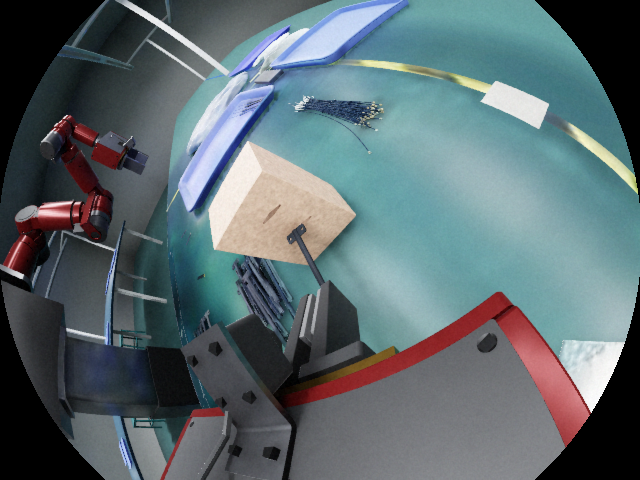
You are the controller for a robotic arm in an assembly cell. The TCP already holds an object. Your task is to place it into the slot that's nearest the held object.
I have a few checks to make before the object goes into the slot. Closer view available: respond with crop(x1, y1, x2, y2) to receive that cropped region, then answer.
crop(260, 190, 380, 310)
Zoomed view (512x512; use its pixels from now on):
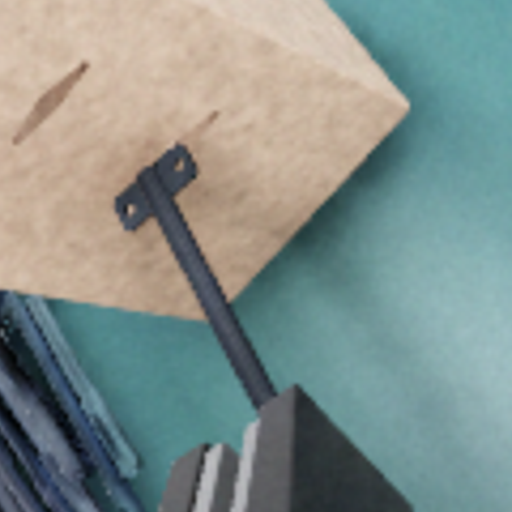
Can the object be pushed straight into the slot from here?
No. Swing the object's tail end 10° closer to the camera, pivoting on its leading end. Shift the object 7.9 mm right and 2.6 mm farther from the camera. Then slide it straight in.
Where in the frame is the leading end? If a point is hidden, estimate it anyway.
[145, 171]
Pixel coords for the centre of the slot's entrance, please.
[181, 146]
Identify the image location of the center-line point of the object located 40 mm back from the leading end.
[245, 363]
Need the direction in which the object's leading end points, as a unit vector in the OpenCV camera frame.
[-0.45, -0.79, 0.42]
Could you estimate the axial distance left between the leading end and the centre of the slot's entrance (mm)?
3.2 mm
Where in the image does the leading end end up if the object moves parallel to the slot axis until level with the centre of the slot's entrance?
[139, 159]
